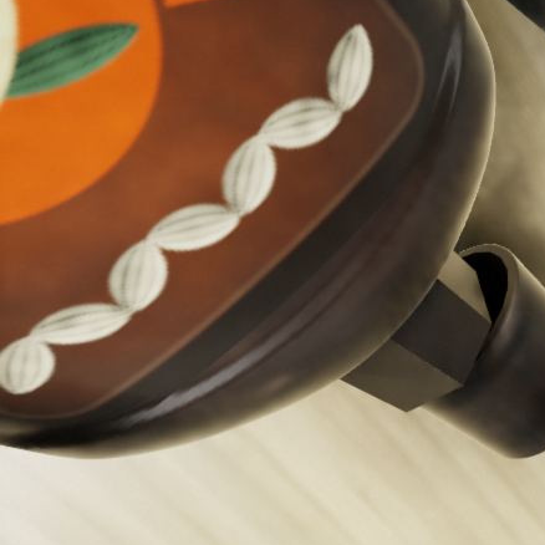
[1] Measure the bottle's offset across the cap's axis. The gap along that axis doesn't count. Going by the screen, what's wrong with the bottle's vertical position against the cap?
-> It's low
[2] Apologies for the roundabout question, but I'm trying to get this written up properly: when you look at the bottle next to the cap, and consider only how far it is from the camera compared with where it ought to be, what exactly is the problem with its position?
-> It's too close to the camera
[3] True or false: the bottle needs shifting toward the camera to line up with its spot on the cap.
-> False
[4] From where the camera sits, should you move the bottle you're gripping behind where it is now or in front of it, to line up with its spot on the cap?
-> Behind
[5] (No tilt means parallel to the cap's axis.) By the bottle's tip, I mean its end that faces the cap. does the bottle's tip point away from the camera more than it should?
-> yes
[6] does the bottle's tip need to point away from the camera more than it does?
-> no
